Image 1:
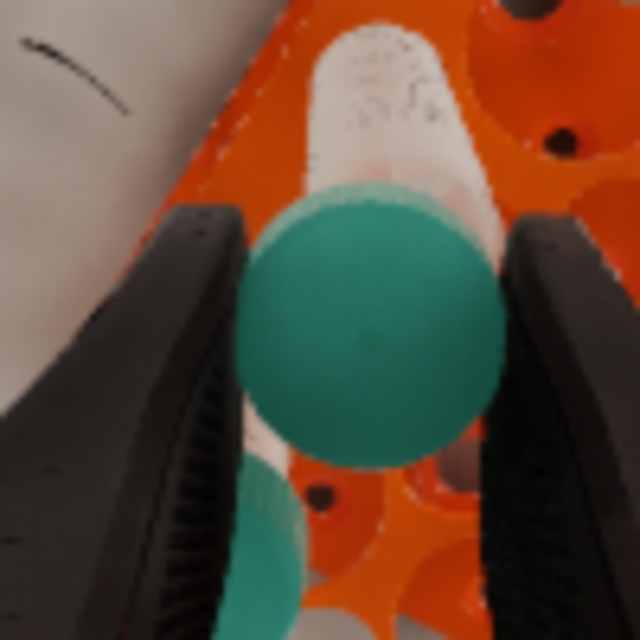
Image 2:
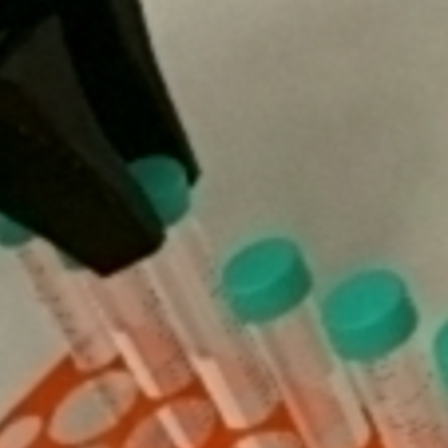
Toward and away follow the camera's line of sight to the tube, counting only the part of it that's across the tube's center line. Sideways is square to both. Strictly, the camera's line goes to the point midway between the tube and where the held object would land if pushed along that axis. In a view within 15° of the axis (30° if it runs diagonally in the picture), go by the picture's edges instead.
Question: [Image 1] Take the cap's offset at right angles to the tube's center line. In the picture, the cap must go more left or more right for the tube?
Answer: More right
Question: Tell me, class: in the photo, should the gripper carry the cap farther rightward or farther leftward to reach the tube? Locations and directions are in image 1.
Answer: It should carry it farther rightward.
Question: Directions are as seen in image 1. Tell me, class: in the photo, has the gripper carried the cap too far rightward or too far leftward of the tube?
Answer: It has carried it too far leftward.
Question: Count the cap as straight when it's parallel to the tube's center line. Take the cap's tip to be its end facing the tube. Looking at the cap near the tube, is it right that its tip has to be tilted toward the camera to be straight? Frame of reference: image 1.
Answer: Yes
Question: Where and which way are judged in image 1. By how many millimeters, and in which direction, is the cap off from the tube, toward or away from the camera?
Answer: 2.6 mm away from the camera
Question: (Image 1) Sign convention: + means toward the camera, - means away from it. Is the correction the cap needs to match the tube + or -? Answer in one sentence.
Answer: The correction is +.
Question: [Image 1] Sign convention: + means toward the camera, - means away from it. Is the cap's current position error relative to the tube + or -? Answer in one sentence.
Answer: The error is -.
